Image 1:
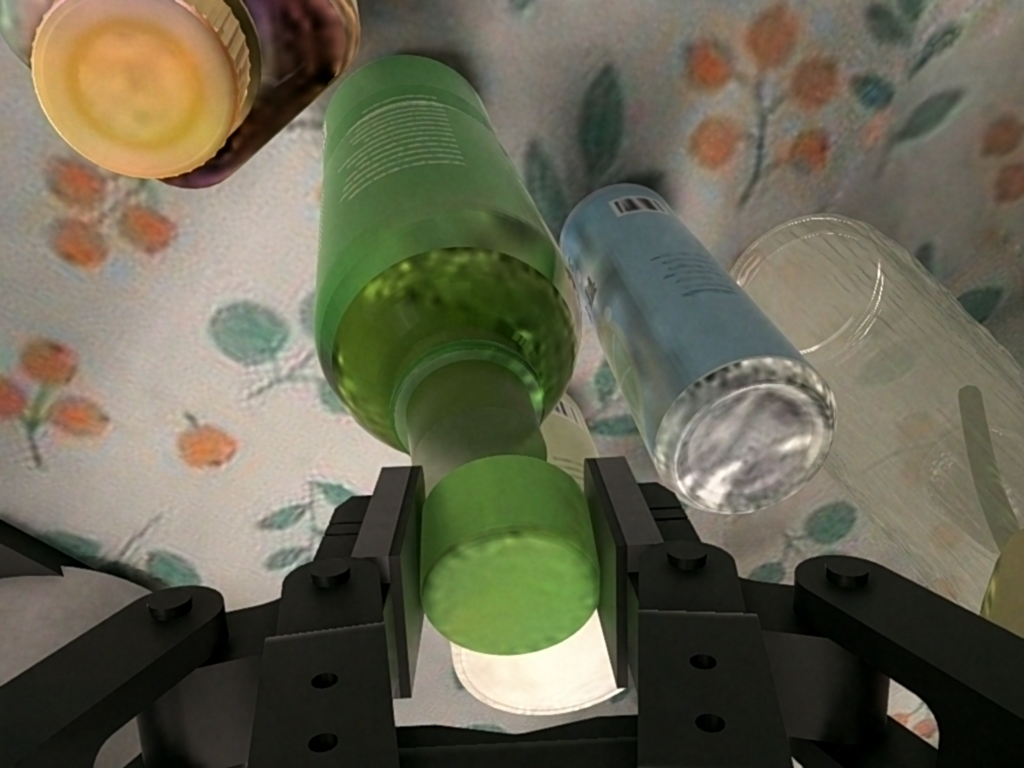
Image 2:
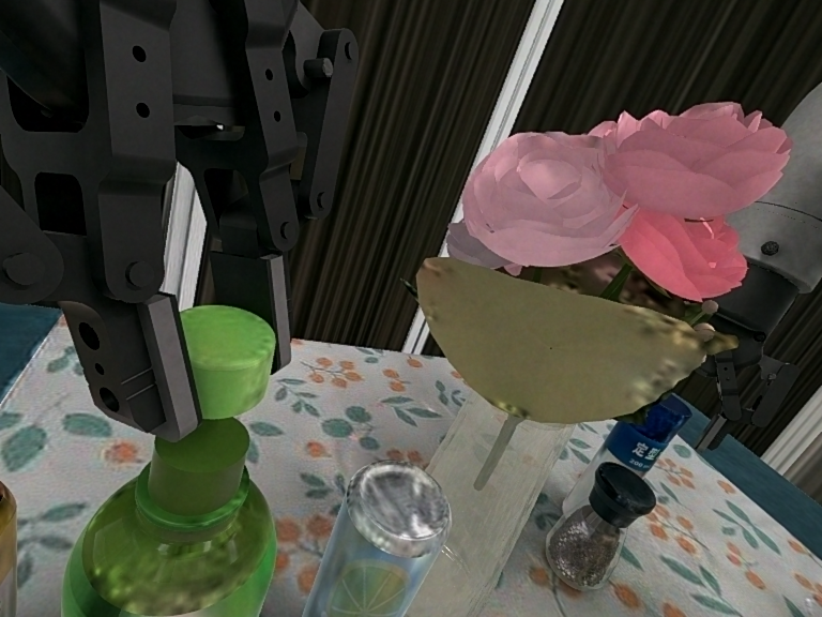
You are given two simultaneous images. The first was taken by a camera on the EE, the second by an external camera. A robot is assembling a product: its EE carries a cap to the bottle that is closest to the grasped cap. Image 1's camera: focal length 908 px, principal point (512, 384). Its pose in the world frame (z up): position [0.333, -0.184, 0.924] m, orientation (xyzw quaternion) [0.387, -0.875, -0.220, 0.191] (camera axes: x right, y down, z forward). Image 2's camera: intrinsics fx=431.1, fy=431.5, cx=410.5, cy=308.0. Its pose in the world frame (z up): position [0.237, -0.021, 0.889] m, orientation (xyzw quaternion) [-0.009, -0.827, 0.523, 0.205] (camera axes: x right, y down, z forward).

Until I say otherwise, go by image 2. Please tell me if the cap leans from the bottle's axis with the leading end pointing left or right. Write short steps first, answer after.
Leading end at (215, 382)
10 mm back along its center line: (218, 355)
If it were straight, that would be at (220, 353)
The difference has a component of 1.9 px left
At about 3.88 px/mm, that's 1.9 / 3.88 = 0.5 mm
Its tail end leans asin(0.5 / 10) = 3° that way, so its leading end points right
Final answer: Right
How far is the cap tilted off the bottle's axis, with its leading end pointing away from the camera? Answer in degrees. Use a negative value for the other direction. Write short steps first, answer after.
Leading end at (215, 382)
10 mm back along its center line: (218, 355)
If it were straight, that would be at (220, 353)
The difference has a component of 1.7 px towards the camera
At about 2.01 px/mm, that's 1.7 / 2.01 = 0.8 mm
Its tail end leans asin(0.8 / 10) = 5° that way, so its leading end points away from the camera
Final answer: 5
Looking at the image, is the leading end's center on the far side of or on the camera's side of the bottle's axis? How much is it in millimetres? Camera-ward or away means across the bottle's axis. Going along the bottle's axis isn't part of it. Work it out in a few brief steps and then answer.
Image 2: leading end at (215, 382), bottle at (204, 438)
Image 1: leading end at (505, 520), bottle at (480, 463)
Let g be the gap along the axis, d the offset away from image 2's camera, and s the offset to the right in image 2
s ≈ -0.2 mm
In image 2 it looks 15.7 mm out along the axis: 0.73 g + 0.69 d = 15.7
In image 1 it looks 10.6 mm out along the axis: 0.62 g - 0.42 d + 0.66 s = 10.6
Solving: g = 19.1 mm, d = 2.6 mm
Final answer: Far side, 2.6 mm
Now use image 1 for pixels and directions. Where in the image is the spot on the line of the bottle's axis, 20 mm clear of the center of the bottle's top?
(496, 533)
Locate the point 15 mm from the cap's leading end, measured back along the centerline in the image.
(511, 584)
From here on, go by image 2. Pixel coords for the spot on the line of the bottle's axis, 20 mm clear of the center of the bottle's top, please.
(215, 385)
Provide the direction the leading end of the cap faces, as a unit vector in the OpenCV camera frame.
[-0.31, 0.84, 0.46]
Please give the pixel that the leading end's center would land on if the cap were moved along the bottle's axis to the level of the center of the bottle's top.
(204, 432)
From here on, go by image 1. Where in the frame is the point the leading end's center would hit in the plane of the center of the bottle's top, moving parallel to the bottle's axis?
(489, 454)
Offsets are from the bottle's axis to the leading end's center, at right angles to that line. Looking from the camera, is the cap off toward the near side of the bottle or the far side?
Near side
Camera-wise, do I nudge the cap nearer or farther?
farther
